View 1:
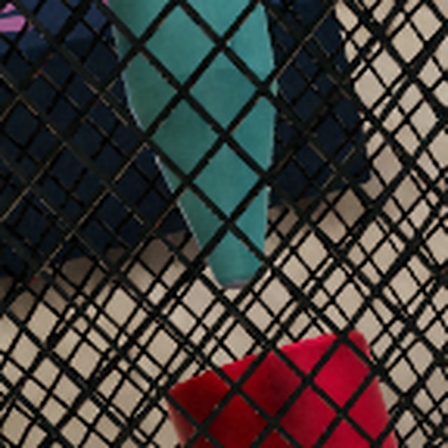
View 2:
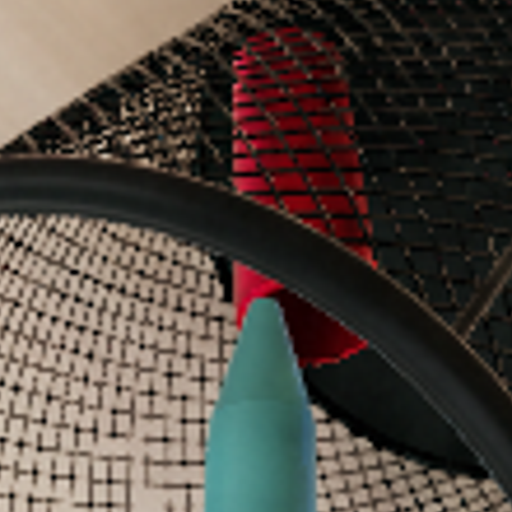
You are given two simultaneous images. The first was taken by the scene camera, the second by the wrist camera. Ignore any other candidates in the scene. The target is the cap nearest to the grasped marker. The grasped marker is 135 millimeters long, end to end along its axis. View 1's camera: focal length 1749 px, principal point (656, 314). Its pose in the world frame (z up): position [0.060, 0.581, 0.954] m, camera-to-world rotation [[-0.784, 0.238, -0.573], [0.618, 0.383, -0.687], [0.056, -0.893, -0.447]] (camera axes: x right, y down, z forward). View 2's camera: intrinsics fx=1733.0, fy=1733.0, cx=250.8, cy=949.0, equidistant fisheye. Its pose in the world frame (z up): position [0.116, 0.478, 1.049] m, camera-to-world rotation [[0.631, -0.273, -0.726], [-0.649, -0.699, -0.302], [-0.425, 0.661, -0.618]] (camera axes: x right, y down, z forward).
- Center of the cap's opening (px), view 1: (263, 361)
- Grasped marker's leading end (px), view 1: (241, 286)
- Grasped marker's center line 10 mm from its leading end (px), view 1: (216, 158)
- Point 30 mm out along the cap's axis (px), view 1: (147, 10)
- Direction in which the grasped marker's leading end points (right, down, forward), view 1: [0.23, 0.96, -0.16]
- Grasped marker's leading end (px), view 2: (264, 302)
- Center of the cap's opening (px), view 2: (309, 322)
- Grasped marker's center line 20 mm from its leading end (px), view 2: (261, 469)
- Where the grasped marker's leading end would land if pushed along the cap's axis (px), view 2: (262, 269)
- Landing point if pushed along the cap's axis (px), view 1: (261, 347)
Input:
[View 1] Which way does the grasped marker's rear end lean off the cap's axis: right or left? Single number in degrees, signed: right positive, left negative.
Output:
7
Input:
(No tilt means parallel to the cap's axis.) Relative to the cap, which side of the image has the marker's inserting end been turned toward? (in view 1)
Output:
Left
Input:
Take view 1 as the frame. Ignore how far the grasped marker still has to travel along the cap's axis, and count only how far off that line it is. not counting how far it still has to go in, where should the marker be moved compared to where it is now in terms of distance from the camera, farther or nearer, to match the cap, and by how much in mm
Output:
farther, 10.9 mm
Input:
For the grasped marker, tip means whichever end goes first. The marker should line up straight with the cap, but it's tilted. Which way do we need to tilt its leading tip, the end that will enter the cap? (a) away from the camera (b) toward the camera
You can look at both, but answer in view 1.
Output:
a
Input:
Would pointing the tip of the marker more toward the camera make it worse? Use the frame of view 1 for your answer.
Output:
Yes
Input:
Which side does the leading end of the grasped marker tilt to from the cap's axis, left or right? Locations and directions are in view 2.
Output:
Right
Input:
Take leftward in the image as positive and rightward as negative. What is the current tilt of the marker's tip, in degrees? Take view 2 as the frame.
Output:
-4°
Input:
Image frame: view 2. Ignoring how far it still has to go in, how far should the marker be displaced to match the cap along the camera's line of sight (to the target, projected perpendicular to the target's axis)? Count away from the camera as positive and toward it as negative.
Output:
+9.9 mm
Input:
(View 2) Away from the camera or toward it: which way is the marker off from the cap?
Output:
toward
